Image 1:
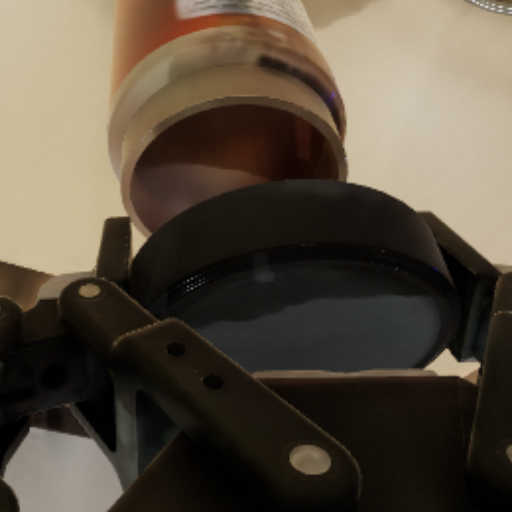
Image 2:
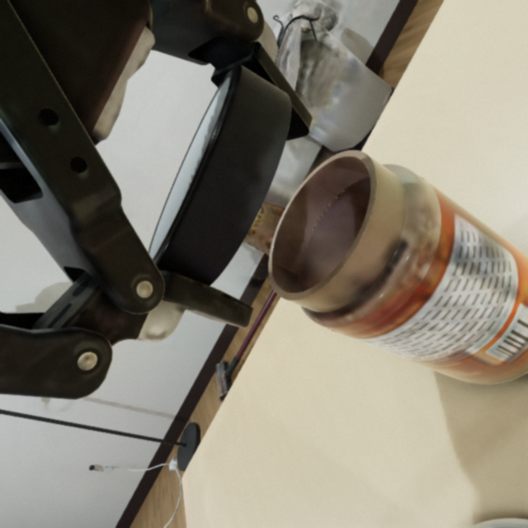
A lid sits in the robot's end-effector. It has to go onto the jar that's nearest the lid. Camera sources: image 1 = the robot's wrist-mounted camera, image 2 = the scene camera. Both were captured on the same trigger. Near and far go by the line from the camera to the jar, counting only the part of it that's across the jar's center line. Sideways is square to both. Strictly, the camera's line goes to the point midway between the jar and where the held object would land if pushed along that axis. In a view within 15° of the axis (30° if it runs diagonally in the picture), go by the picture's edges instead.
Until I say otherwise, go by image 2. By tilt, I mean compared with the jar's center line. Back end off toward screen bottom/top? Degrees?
Toward screen bottom, 1.7°
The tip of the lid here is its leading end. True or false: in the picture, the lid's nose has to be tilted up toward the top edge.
False
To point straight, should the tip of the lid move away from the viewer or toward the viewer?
away
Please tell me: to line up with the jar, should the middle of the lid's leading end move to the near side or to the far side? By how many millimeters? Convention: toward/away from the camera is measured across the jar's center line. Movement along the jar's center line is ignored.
5.0 mm to the far side
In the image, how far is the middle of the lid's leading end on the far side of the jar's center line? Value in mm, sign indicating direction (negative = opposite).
-5.0
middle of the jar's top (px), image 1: [233, 189]
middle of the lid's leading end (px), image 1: [277, 284]
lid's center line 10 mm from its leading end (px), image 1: [284, 320]
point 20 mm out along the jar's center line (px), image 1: [241, 240]
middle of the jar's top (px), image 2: [313, 223]
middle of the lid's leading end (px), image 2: [232, 194]
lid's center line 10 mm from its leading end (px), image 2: [206, 181]
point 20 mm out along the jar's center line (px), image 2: [273, 202]
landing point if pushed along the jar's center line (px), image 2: [313, 236]
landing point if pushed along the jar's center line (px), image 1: [255, 183]
